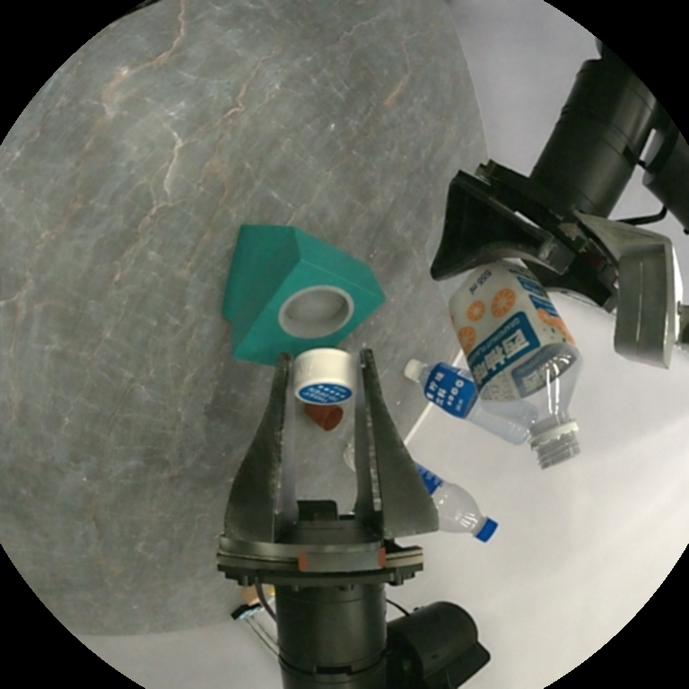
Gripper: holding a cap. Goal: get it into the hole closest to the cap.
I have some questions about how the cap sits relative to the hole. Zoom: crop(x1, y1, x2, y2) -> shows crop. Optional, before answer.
crop(210, 270, 390, 450)
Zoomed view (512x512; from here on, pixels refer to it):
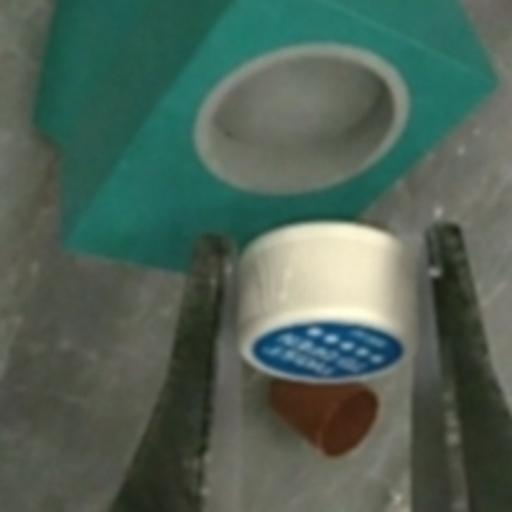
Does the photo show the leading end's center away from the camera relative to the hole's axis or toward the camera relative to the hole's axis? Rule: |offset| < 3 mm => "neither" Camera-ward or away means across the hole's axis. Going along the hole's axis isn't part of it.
Away
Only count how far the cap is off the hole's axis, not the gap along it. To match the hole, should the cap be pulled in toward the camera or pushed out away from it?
Pulled in
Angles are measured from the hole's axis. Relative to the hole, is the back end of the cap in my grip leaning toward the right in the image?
No
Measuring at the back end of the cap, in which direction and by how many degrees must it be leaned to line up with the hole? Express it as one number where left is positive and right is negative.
-13°
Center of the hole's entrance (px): [303, 126]
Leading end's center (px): [327, 269]
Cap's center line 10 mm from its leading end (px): [327, 321]
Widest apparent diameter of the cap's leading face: 178 px
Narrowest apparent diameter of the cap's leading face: 85 px
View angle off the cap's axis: 62°
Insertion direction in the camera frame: [-0.25, -0.80, 0.55]
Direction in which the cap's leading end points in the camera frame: [-0.03, -0.84, 0.54]
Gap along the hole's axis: 22.6 mm
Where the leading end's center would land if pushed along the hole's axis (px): [302, 168]
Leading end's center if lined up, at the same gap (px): [329, 229]
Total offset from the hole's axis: 11.9 mm
